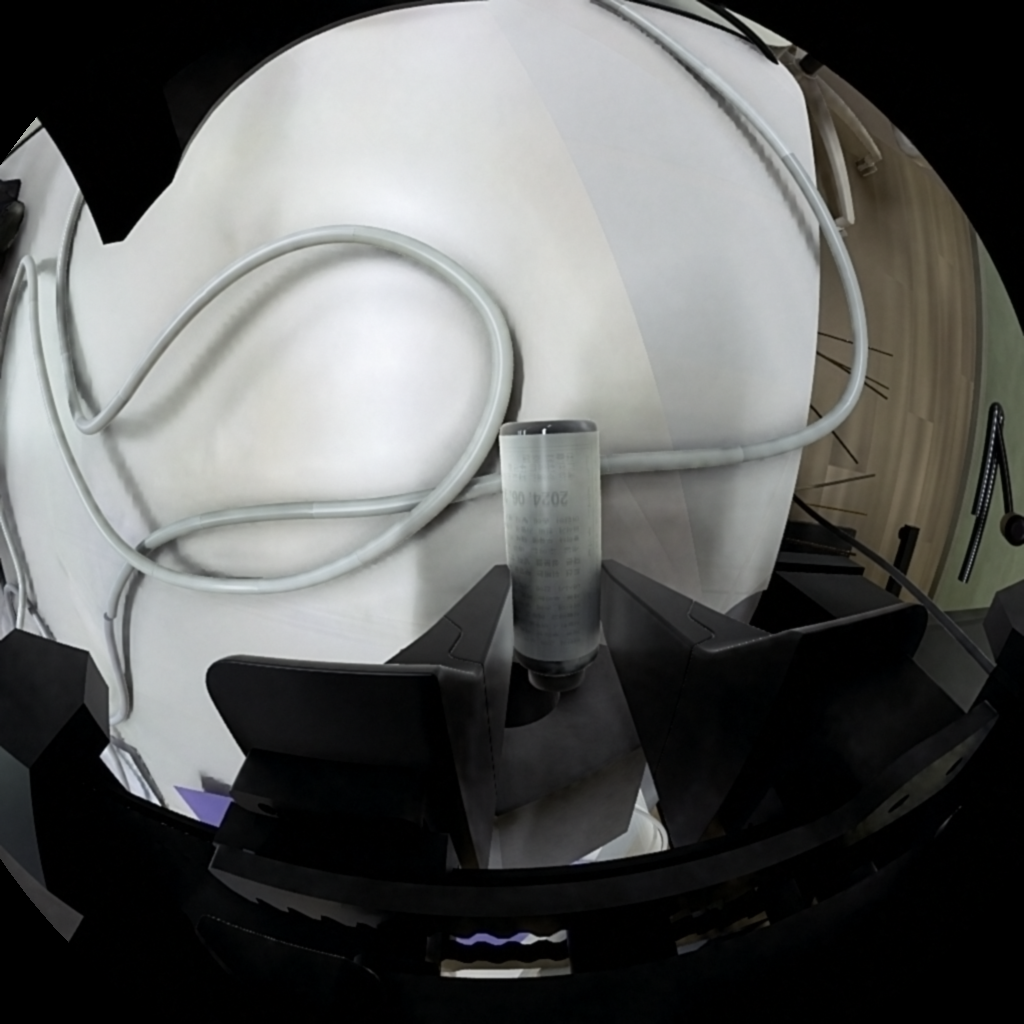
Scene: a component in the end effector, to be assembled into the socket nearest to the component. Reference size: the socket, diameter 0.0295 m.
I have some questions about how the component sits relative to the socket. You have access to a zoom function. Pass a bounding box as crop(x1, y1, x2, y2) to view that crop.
crop(330, 320, 850, 840)
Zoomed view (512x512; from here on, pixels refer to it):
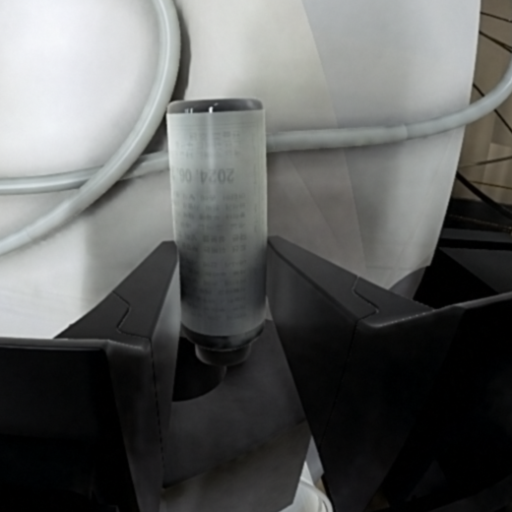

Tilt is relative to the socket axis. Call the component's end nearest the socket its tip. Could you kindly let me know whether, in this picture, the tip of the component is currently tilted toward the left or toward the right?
The tip is tilted toward the right.

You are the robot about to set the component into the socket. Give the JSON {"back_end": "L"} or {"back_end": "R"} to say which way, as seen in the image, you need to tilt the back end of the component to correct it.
{"back_end": "R"}
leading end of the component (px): [223, 350]

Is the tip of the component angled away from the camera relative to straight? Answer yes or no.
no
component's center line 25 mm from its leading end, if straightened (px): [225, 274]

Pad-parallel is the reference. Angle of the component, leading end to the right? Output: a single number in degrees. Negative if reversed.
1
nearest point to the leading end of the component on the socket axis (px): [173, 360]
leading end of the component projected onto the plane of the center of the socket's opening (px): [223, 356]

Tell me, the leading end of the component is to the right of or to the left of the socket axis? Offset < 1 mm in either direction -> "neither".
right

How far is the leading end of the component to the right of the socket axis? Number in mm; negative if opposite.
14.1
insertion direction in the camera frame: [0.03, 0.96, 0.26]

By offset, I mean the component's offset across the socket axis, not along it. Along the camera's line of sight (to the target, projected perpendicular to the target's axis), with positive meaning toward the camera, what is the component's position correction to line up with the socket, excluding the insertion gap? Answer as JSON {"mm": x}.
{"mm": 4.5}

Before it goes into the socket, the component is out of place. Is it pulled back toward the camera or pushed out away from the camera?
Pushed out
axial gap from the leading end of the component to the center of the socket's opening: 2.2 mm
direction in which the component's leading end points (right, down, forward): [0.06, 0.98, 0.20]
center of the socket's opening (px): [173, 366]
